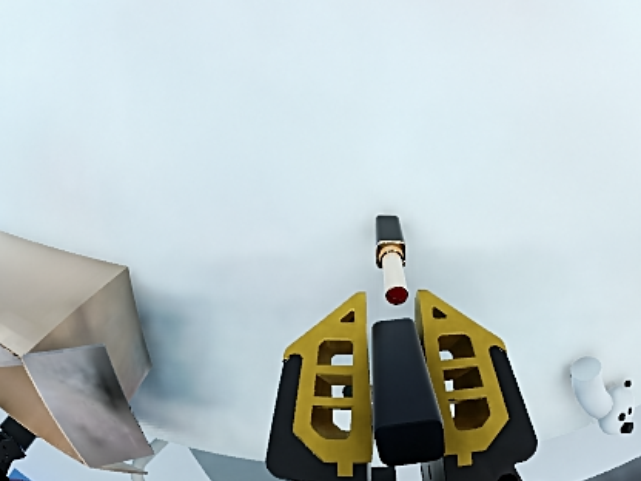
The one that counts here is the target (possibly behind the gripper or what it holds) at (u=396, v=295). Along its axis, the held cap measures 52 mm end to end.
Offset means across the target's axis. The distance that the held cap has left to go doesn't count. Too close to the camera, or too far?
Too far.
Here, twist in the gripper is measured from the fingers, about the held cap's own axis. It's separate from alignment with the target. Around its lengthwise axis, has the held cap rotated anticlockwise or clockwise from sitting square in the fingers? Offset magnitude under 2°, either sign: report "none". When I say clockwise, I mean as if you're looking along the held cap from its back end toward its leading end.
anticlockwise
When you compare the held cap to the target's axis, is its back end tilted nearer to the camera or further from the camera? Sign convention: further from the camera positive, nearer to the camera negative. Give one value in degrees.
-10
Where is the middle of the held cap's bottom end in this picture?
[394, 338]
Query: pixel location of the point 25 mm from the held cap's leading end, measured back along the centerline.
[400, 378]
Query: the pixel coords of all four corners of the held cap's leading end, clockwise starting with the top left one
[370, 322], [414, 316], [418, 353], [376, 358]
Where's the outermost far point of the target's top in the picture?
[397, 305]
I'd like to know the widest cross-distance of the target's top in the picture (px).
23
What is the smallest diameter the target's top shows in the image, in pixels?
19
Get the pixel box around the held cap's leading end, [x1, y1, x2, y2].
[370, 316, 418, 358]
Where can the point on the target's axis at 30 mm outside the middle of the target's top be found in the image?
[403, 342]
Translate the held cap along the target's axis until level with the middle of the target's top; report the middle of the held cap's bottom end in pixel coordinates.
[390, 302]
